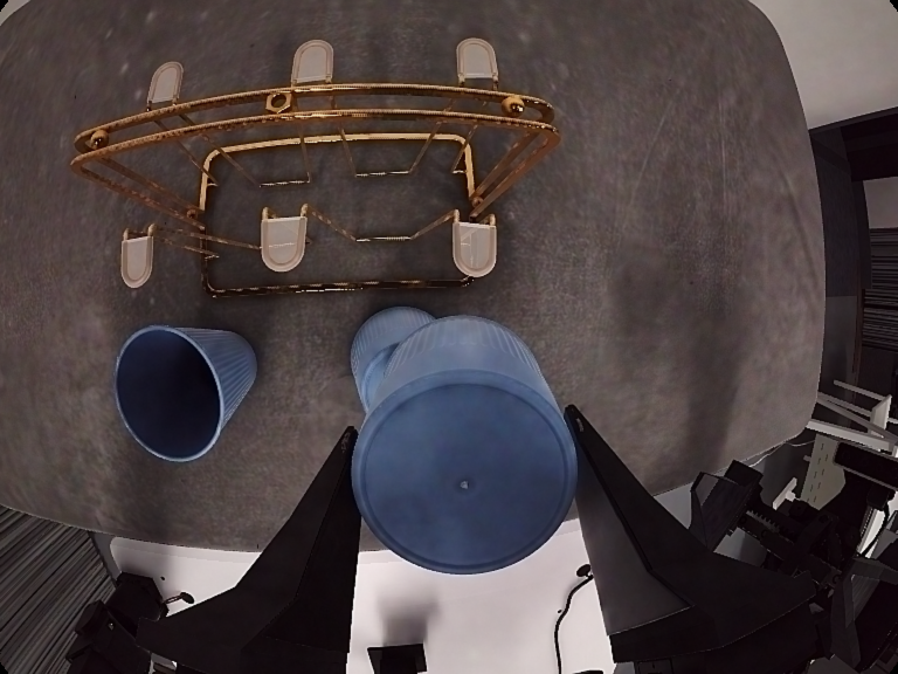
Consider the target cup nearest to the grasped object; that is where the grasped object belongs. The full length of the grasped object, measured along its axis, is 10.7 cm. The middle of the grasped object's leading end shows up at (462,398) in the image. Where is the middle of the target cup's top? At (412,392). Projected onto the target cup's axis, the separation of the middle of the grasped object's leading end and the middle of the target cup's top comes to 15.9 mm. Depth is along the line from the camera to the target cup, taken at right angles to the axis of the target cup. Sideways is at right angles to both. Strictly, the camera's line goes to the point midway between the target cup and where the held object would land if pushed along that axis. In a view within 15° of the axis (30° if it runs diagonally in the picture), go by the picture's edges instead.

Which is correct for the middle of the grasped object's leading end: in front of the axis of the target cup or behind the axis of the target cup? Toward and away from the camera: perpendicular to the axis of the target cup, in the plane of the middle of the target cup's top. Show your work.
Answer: Leading end at (462,398), target cup at (412,392)
Gap along the axis ≈ 15.9 mm
Pushed straight on, it lands at (456,390)
Its miss has a component of 19.0 px away from the viewer
Scale that way ≈ 1.75 px/mm
Offset = 19.0 / 1.75 = 10.9 mm
=> Behind
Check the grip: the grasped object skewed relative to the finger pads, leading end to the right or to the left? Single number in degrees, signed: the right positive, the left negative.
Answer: +1
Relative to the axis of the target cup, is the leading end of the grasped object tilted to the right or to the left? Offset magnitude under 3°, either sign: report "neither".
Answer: Right
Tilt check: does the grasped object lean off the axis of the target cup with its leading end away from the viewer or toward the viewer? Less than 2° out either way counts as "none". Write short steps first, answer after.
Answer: If it were straight, the grasped object would be seen about 20° from end-on
It's seen about 12° from end-on
Its tail end leans 20 - 12 = 8° toward the viewer, so its leading end points away from the viewer
=> Away
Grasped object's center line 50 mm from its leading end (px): (463,424)
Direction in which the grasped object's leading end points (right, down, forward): [0.03, -0.04, 1.00]
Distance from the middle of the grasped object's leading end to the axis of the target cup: 24.5 mm
